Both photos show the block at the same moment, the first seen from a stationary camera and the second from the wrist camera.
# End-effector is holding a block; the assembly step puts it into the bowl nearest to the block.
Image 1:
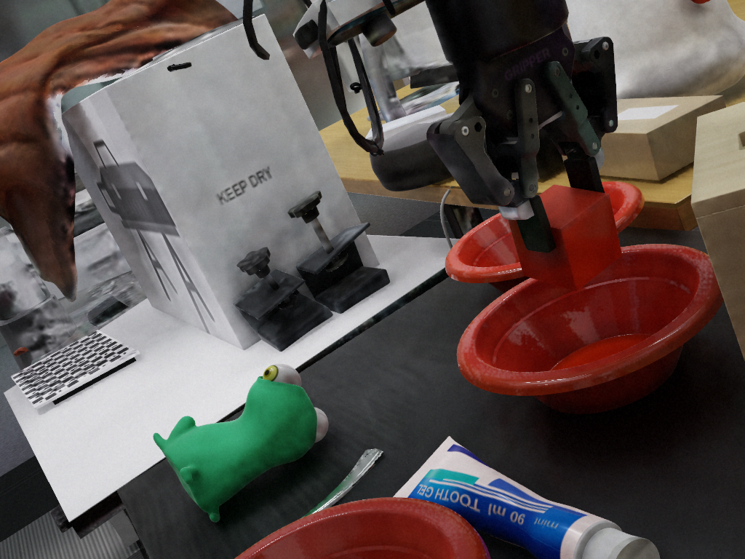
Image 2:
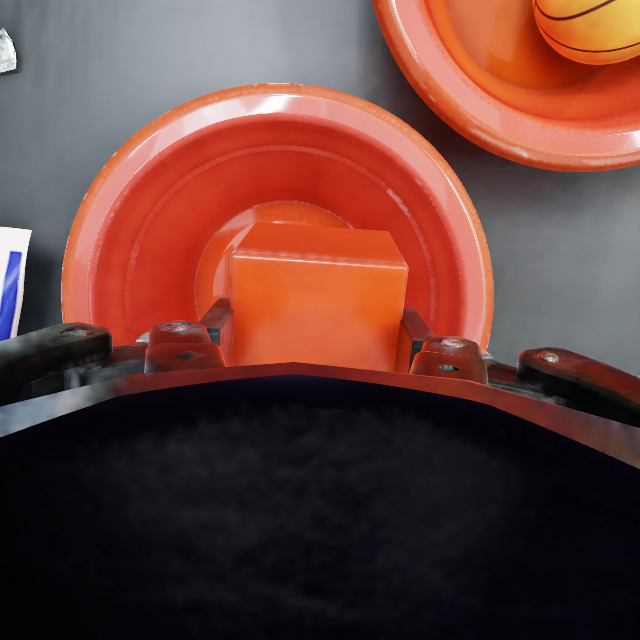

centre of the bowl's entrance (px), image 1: (582, 307)
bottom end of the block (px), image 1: (572, 266)
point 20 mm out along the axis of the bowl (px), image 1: (571, 280)
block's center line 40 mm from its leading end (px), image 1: (559, 213)
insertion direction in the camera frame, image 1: [0.41, 0.86, 0.30]
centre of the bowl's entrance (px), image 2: (279, 312)
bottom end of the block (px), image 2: (317, 291)
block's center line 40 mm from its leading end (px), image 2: (314, 334)
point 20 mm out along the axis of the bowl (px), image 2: (275, 321)
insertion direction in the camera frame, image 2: [-0.01, -0.18, 0.98]
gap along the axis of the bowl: 21.9 mm
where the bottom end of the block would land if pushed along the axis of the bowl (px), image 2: (317, 284)
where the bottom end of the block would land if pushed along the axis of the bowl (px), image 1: (583, 294)
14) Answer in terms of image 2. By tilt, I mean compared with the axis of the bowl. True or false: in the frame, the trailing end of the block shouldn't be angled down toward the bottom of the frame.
True
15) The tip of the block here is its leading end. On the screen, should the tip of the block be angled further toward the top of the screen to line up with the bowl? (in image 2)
No
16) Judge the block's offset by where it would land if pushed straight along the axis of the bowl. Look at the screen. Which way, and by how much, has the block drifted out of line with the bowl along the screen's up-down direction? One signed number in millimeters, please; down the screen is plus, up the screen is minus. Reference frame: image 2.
-11.2 mm
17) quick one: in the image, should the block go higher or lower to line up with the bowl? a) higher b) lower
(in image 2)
b
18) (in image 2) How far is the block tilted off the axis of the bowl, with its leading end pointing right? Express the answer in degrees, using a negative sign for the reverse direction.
1.4
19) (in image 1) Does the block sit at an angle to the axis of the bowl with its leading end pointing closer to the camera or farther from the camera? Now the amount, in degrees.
farther, 9.1 degrees
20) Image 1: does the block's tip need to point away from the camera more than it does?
no
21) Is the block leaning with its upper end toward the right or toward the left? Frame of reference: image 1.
Its upper end is leaning toward the right.
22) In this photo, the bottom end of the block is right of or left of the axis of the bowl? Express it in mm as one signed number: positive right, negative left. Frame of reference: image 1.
3.8
